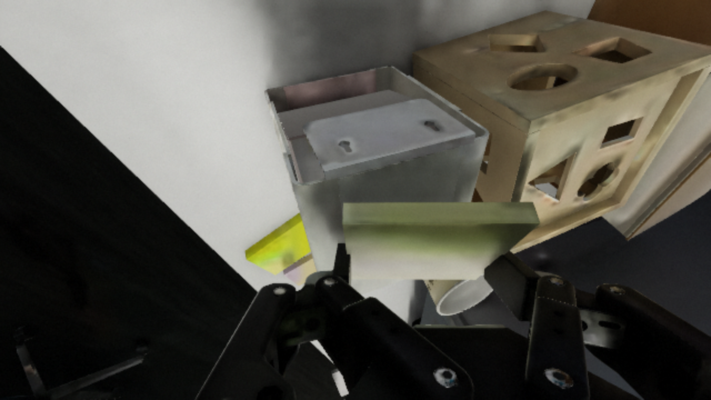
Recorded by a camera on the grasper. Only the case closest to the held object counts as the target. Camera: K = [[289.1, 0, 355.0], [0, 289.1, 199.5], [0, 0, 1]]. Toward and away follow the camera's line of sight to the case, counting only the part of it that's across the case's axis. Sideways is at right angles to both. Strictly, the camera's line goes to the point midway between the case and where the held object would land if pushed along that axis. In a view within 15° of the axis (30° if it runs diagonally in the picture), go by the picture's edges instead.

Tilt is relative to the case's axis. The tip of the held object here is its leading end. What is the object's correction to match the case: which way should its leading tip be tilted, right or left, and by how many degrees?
Left, 26 degrees
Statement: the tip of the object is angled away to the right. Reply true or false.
true
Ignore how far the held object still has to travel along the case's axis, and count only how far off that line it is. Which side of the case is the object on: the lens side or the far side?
the lens side
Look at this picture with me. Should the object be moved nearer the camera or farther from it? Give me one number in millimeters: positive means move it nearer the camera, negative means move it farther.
-22 mm
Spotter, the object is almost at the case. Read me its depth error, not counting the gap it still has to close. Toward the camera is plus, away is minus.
+22 mm
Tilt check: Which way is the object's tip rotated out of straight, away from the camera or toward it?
The tip is rotated 6° toward the camera.
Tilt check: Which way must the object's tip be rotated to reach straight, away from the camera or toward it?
The tip must be rotated 6° away from the camera.
